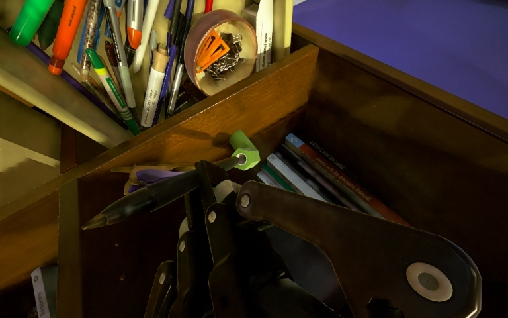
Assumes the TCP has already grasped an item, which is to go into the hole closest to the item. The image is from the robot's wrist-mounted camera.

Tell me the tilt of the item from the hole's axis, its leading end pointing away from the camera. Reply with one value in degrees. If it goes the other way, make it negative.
+3
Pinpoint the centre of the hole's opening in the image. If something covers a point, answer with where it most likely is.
(241, 159)
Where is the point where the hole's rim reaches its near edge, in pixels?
(246, 158)
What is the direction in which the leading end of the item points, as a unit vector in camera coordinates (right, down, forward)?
[0.21, -0.13, 0.97]
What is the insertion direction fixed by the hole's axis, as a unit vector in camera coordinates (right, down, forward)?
[0.29, -0.06, 0.96]
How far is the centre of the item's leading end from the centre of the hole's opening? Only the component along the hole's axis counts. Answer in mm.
Can't tell exactly from this far: probably 0 to 14 mm. A closer look would help.
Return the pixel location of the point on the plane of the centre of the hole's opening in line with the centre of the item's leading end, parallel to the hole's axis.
(239, 159)
